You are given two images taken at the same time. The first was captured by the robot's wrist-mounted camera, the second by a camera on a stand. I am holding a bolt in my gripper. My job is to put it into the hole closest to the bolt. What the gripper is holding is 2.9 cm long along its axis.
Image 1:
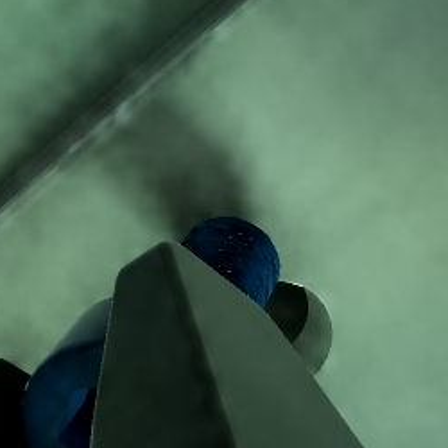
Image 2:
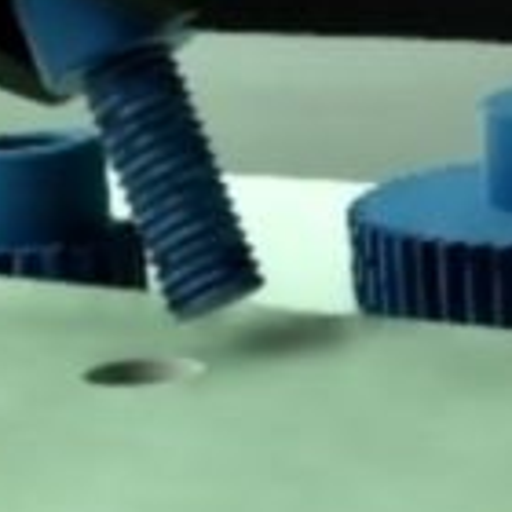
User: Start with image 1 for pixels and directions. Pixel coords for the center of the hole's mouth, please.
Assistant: (277, 335)

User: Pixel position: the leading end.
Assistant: (230, 261)

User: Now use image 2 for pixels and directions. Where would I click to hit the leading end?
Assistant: (220, 303)

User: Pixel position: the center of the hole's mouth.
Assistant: (143, 370)

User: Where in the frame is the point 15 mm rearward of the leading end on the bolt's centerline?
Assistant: (148, 127)

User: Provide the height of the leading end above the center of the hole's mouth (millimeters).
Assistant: 4

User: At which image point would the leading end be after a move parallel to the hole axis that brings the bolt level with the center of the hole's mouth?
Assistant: (224, 349)

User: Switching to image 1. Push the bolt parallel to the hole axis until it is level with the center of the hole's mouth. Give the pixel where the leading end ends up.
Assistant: (227, 256)

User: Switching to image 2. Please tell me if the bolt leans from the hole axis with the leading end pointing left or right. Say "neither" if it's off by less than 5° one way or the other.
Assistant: right

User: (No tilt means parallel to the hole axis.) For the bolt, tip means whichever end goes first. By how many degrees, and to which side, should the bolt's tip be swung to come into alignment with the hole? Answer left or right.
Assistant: 17 degrees, left

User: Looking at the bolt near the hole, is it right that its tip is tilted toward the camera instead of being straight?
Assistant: Yes

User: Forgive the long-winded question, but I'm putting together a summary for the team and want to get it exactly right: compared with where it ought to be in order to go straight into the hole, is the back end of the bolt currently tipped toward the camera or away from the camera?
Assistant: Away

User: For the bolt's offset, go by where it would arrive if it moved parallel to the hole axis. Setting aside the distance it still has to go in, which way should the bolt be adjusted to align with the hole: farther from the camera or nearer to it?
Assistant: Nearer

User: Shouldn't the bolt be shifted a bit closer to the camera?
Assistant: Yes

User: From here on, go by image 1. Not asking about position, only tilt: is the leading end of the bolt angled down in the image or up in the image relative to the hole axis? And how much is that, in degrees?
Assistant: 15° up

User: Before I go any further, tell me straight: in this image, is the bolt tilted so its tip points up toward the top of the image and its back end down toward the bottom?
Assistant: Yes
